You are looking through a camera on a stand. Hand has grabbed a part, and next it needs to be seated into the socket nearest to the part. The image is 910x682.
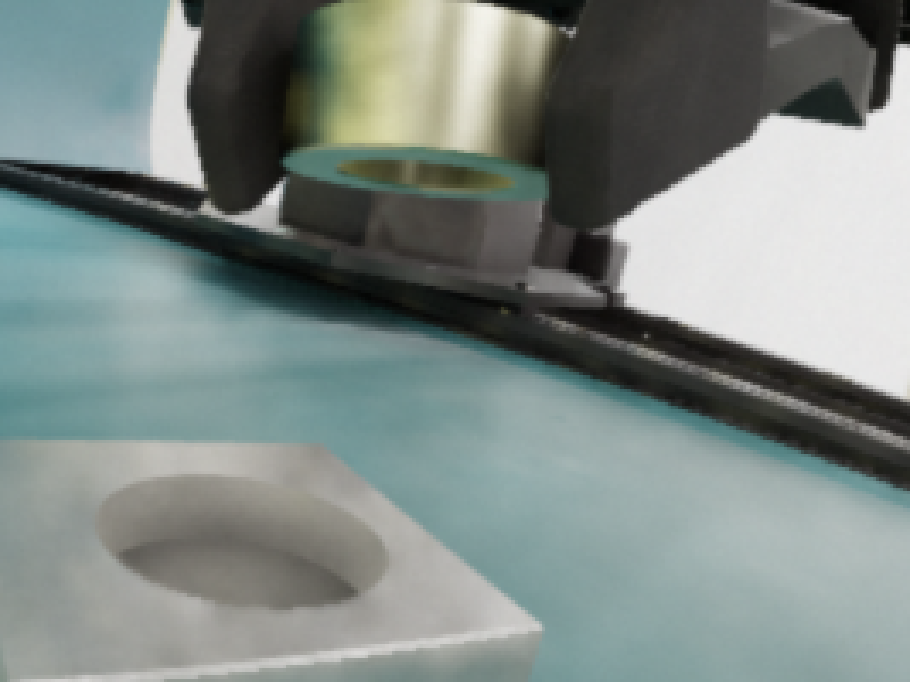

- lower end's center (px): (426, 177)
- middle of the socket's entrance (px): (242, 532)
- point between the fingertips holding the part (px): (404, 128)
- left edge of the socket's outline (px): (100, 504)
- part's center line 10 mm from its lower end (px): (439, 65)
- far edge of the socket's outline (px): (259, 480)
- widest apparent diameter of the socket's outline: 296 px
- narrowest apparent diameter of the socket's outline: 127 px
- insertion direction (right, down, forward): [-0.24, 0.93, 0.27]
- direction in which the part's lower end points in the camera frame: [-0.10, 0.98, 0.14]
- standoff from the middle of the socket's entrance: 34.1 mm
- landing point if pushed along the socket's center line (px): (346, 543)
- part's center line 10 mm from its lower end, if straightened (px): (454, 64)

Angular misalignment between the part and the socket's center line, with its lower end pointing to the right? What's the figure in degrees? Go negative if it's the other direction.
7

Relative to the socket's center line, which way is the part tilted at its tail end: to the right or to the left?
left

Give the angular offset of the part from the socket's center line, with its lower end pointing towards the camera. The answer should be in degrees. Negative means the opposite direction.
9

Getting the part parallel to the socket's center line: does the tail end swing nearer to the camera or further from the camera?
nearer

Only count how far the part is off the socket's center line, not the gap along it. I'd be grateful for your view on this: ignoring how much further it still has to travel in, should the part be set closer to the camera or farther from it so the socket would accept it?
closer

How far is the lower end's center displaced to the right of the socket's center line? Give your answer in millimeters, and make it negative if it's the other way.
9.6

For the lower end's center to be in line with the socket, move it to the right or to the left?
left
